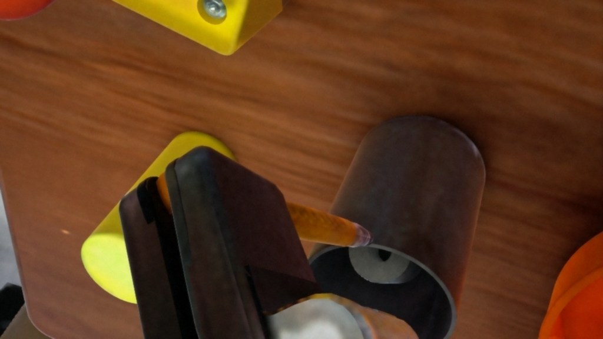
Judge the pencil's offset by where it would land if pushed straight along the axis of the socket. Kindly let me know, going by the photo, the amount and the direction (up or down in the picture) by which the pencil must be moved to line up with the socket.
Down, 2.2 mm
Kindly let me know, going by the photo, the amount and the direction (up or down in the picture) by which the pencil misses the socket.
Up, 2.2 mm
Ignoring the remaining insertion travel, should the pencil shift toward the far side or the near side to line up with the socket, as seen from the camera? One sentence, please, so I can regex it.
It should shift toward the far side.
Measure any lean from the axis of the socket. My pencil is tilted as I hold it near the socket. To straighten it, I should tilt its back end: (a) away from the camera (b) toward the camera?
b
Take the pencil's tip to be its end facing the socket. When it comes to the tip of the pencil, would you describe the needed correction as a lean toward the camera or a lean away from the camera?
Away
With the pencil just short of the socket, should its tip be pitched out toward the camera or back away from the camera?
Back away from the camera
